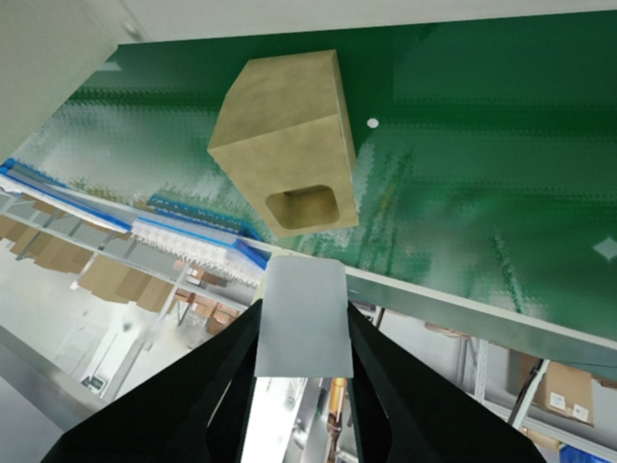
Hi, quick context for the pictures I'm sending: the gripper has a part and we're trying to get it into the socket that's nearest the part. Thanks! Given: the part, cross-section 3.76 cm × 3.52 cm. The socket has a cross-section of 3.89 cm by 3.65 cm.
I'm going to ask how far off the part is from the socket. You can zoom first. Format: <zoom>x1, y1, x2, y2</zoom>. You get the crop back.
<zoom>110, 110, 420, 420</zoom>
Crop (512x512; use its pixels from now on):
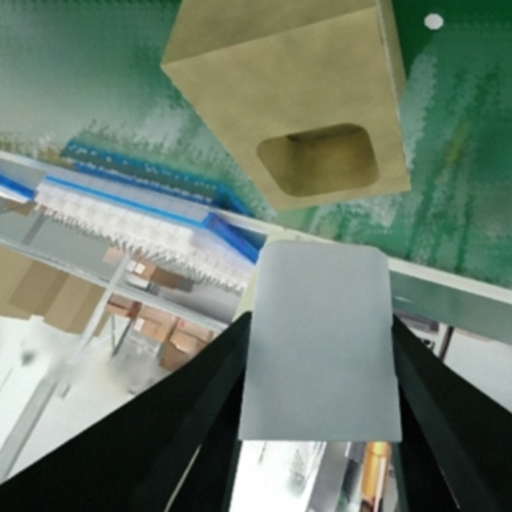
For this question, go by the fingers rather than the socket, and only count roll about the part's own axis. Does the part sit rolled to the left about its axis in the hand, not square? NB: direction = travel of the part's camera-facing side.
No
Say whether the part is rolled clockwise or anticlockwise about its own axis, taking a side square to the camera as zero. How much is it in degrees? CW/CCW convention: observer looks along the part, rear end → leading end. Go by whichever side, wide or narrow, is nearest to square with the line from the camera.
Clockwise, 7°
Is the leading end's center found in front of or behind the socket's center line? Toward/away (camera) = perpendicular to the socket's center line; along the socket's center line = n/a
Behind
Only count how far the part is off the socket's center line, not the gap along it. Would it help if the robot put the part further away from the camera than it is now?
No
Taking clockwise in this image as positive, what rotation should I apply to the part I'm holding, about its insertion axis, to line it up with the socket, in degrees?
-25°
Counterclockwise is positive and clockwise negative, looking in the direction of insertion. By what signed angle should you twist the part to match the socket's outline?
+25°
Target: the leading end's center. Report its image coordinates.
[319, 263]
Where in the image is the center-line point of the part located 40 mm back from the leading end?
[316, 406]
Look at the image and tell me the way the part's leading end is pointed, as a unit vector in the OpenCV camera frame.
[0.01, -0.85, 0.52]
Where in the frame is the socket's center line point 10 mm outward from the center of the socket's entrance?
[320, 188]
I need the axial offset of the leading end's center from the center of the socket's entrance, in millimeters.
35 mm
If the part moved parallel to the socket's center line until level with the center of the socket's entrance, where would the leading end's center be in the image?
[320, 173]
